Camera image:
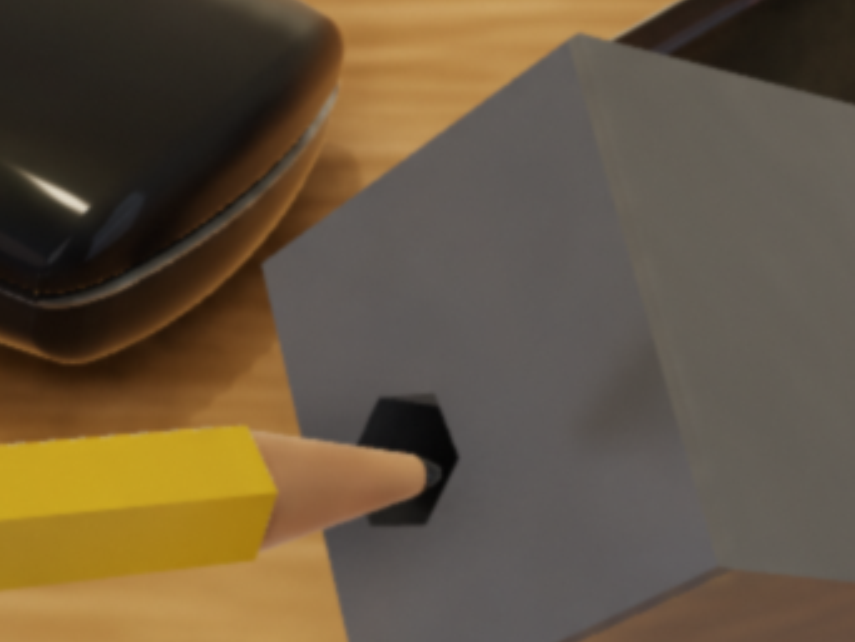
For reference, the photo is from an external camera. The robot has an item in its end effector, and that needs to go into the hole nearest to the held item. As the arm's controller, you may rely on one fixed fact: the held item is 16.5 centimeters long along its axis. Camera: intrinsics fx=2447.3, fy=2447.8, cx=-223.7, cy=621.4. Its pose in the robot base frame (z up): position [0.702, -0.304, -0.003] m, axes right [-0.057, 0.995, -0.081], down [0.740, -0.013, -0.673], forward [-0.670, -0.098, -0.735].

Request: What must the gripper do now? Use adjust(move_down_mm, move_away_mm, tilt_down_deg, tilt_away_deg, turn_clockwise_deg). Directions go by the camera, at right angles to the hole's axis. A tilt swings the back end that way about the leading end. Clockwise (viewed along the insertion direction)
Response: adjust(-0.4, 10.0, -9, 1, 0)
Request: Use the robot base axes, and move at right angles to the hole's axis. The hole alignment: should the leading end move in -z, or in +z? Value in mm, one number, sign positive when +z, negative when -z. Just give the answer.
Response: -4.6
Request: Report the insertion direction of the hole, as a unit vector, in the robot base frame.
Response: [-0.35, 0.80, -0.48]
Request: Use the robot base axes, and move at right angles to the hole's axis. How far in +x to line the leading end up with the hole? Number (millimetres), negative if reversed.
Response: -6.8
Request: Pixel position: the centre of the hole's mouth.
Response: (402, 460)
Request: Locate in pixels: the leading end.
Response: (436, 472)
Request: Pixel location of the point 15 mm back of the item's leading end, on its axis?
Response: (216, 494)
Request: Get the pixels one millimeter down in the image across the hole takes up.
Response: 17.5
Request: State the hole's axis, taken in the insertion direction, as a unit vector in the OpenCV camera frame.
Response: [0.86, 0.06, 0.51]
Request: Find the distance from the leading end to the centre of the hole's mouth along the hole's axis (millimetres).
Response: 7.2
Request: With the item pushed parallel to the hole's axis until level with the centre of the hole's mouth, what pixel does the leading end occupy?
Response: (532, 484)
